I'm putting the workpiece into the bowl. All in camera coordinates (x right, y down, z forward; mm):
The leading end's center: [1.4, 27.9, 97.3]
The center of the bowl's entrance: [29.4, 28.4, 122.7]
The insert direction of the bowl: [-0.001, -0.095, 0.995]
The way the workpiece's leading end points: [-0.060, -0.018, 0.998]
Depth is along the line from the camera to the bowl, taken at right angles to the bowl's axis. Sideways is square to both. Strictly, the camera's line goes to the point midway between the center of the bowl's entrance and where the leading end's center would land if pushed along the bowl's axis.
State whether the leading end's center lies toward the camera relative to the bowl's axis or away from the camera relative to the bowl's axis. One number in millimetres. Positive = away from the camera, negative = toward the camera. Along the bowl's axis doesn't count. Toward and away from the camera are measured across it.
-13
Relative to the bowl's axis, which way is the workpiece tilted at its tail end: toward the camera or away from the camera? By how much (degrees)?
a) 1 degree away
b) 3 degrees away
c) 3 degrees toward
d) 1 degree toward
c
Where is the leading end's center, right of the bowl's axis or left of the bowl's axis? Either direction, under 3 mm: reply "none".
Left
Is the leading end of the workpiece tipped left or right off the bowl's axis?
Left
